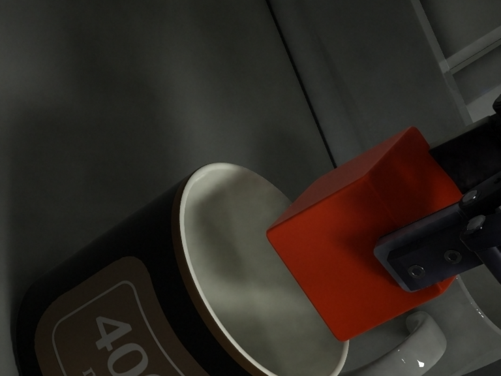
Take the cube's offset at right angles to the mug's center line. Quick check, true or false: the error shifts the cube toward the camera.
False
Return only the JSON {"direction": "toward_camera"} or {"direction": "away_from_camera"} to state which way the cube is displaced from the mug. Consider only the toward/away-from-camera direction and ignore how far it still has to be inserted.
{"direction": "away_from_camera"}
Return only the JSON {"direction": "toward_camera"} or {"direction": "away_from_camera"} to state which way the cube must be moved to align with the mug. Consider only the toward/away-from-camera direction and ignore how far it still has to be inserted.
{"direction": "toward_camera"}
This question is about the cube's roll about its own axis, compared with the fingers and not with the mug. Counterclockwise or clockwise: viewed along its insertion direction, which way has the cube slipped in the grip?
It has slipped clockwise in the grip.
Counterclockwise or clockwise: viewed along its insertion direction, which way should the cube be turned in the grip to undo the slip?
It should be turned counterclockwise in the grip.
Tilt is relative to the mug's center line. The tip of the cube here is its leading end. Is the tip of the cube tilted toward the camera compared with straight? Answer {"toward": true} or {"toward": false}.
{"toward": false}
